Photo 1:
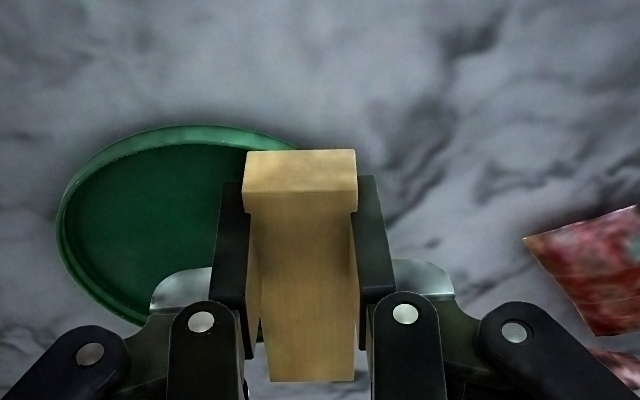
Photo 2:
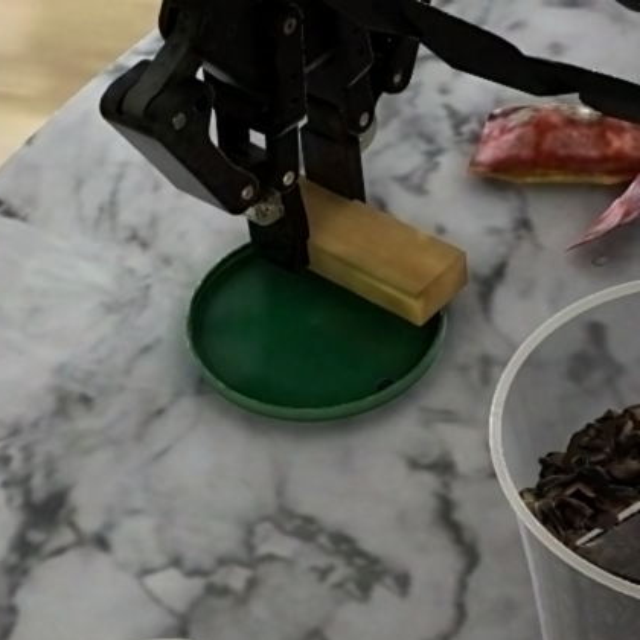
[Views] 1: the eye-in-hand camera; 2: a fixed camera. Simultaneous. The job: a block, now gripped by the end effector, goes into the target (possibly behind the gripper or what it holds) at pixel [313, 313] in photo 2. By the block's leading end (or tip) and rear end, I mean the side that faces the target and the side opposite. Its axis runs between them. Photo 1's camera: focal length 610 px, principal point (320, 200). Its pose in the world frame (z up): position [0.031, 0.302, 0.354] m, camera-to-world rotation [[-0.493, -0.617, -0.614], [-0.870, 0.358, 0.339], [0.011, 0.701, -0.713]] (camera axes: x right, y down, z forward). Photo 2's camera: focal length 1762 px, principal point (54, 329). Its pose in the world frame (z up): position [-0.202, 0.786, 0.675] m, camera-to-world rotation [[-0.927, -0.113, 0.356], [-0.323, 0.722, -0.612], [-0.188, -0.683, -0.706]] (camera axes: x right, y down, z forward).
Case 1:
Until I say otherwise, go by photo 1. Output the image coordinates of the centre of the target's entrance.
(215, 260)
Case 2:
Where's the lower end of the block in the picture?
(307, 259)
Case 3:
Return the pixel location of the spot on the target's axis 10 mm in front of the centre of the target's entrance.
(211, 289)
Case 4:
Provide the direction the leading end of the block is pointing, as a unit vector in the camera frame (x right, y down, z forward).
[0.00, -0.67, 0.74]
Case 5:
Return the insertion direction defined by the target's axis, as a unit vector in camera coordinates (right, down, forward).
[-0.01, -0.70, 0.71]
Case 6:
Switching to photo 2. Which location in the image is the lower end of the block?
(356, 260)
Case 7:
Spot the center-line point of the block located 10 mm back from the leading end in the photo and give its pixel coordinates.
(353, 239)
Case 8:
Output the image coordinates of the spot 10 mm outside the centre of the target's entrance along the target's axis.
(310, 293)
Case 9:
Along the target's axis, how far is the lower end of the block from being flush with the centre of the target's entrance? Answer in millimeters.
3 mm
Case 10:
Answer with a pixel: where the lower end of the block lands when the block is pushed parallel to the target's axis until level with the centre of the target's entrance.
(357, 266)
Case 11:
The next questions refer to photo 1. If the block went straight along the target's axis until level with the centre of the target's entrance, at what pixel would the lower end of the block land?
(307, 251)
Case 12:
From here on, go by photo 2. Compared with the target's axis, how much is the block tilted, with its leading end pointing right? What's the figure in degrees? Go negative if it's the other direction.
2
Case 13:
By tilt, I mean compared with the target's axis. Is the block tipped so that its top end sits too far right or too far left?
left
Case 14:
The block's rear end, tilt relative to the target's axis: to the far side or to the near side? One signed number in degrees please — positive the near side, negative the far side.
-1
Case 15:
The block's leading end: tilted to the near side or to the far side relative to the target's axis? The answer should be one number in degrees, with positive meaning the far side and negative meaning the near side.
-1
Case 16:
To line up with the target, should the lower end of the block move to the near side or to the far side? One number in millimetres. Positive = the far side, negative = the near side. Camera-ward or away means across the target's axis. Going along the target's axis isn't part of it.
-20
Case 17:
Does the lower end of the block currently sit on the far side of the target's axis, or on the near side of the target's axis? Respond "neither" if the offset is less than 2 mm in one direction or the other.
far side
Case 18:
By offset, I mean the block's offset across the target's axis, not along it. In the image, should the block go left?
Yes
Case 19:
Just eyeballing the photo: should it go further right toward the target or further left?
It should go further left.
